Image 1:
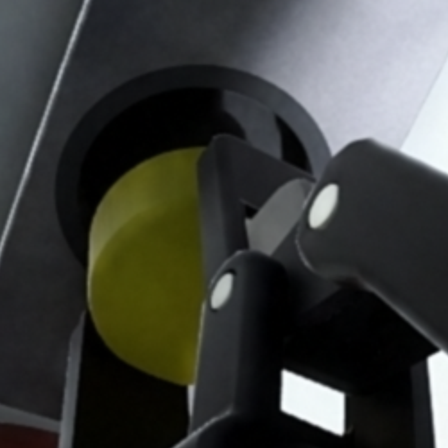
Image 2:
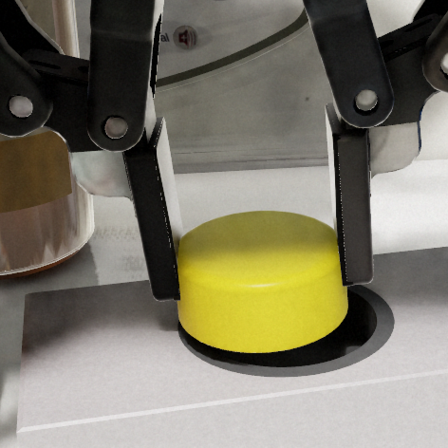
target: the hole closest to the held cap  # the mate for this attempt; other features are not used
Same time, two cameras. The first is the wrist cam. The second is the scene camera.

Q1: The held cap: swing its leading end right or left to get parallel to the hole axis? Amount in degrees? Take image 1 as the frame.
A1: Right, 1.1°
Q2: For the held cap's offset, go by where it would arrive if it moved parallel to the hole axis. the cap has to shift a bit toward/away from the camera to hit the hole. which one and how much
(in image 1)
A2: toward, 6.5 mm
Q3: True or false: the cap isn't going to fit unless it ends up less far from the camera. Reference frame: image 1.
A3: True
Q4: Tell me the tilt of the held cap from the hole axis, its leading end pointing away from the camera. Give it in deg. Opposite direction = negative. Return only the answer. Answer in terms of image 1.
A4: -2.0
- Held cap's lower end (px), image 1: [199, 244]
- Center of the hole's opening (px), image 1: [196, 198]
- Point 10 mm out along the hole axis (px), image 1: [198, 226]
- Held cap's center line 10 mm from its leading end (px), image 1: [203, 276]
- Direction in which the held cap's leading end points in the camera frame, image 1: [-0.03, -0.49, 0.87]
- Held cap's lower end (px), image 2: [263, 307]
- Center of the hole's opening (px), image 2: [286, 319]
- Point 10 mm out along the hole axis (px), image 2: [285, 282]
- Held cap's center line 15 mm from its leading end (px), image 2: [260, 250]
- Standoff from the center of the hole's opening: 5.4 mm
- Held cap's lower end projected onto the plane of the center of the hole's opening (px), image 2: [264, 327]
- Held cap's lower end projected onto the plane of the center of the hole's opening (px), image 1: [198, 229]
